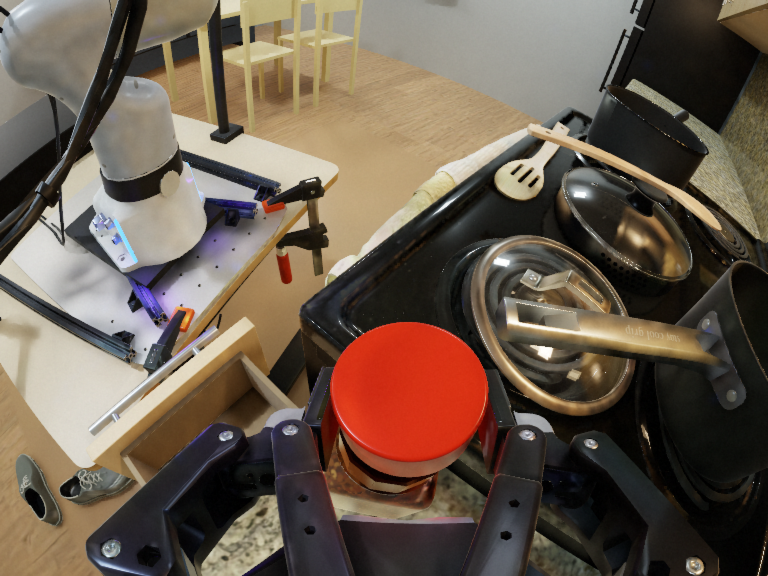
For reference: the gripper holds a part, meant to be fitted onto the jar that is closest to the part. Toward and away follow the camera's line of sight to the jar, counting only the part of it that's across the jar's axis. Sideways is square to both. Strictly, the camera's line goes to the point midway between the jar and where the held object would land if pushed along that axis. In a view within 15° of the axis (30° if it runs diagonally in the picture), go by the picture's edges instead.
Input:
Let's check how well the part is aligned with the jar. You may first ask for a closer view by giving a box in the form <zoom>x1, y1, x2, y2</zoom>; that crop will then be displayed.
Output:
<zoom>280, 290, 510, 520</zoom>
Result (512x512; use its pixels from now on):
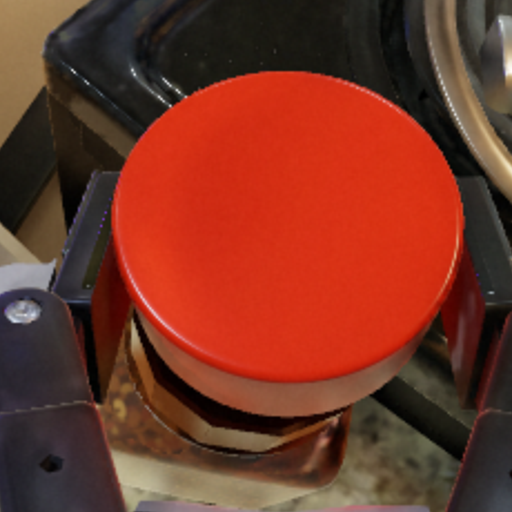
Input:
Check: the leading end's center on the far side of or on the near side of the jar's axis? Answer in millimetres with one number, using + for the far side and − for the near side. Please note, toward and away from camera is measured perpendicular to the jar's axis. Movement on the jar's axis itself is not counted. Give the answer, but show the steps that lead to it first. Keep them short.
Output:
Leading end at [284, 275], jar at [264, 309]
Gap along the axis ≈ 6.5 mm
Pushed straight on, it lands at [278, 286]
Its miss has a component of 27.0 px to the far side
Scale that way ≈ 4.94 px/mm
Offset = 27.0 / 4.94 = 5.5 mm
So: 5.5
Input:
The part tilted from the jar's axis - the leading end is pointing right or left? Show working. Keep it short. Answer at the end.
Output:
Leading end at [284, 275]
20 mm back along its center line: [287, 233]
If it were straight, that would be at [306, 236]
The difference has a component of 18.3 px left
At about 6.16 px/mm, that's 18.3 / 6.16 = 3.0 mm
Its upper end leans asin(3.0 / 20) = 9° that way, so its leading end points right
So: right
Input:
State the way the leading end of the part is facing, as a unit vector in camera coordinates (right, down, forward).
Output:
[0.04, 0.63, 0.77]
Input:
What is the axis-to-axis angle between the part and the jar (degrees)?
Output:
9°
